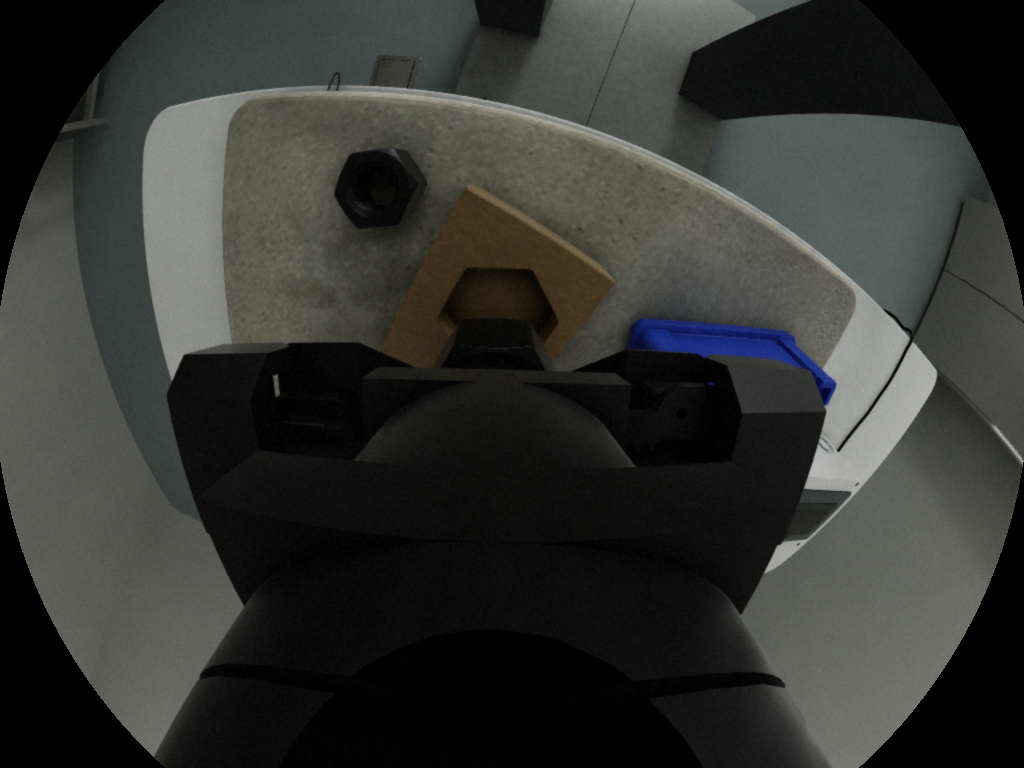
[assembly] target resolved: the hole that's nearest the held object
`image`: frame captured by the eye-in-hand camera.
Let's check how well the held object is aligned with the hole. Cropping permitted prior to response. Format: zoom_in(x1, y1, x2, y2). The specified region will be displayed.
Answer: zoom_in(380, 250, 600, 470)
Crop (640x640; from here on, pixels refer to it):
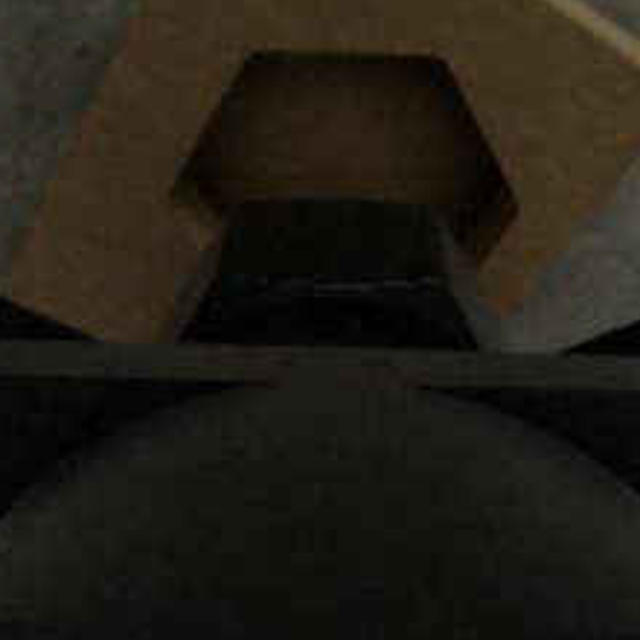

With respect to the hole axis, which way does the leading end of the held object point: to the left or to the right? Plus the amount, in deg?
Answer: 1 deg left

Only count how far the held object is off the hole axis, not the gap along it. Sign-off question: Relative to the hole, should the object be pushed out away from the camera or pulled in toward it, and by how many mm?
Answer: In toward the camera, 15.5 mm
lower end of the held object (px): [331, 340]
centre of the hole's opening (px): [342, 203]
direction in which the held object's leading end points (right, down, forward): [-0.02, -0.58, 0.82]
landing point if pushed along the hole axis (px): [337, 278]
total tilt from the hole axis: 2 deg
